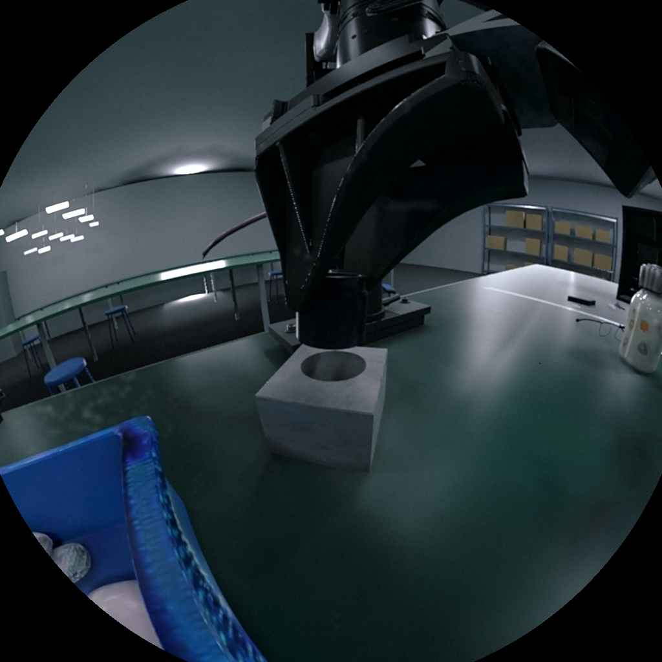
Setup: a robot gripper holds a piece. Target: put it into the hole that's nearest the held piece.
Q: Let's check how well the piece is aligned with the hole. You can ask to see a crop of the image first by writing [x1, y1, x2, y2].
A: [210, 260, 390, 440]
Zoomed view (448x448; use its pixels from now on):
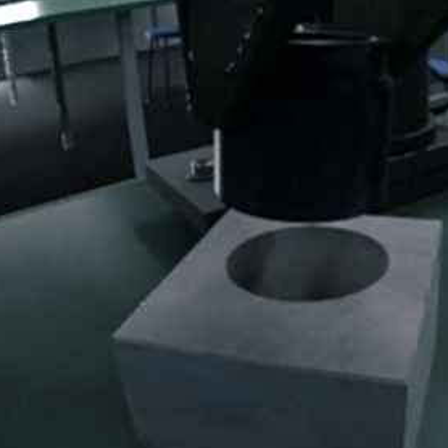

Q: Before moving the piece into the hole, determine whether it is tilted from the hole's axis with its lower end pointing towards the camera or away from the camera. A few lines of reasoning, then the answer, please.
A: If it were straight, the piece would be seen about 67° from end-on
It's seen about 71° from end-on
Its top leans 71 - 67 = 4° away from the camera, so its lower end points towards the camera
So: Towards

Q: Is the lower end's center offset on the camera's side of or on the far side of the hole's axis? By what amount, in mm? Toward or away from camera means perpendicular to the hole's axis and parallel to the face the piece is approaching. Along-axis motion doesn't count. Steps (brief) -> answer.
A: Lower end at (300, 195), hole at (307, 259)
Gap along the axis ≈ 19.6 mm
Pushed straight in, it lands at (304, 270)
Its miss has a component of 10.3 px towards the camera
Scale that way ≈ 2.0 px/mm
Offset = 10.3 / 2.0 = 5.2 mm
So: Camera's side, 5.2 mm

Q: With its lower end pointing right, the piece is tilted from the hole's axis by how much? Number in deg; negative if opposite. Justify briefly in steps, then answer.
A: Lower end at (300, 195)
30 mm back along its center line: (303, 63)
If it were straight, that would be at (292, 64)
The difference has a component of 11.0 px right
At about 4.7 px/mm, that's 11.0 / 4.7 = 2.3 mm
Its top leans asin(2.3 / 30) = 4° that way, so its lower end points left
So: -4
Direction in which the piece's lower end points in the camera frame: [-0.02, 0.95, 0.30]
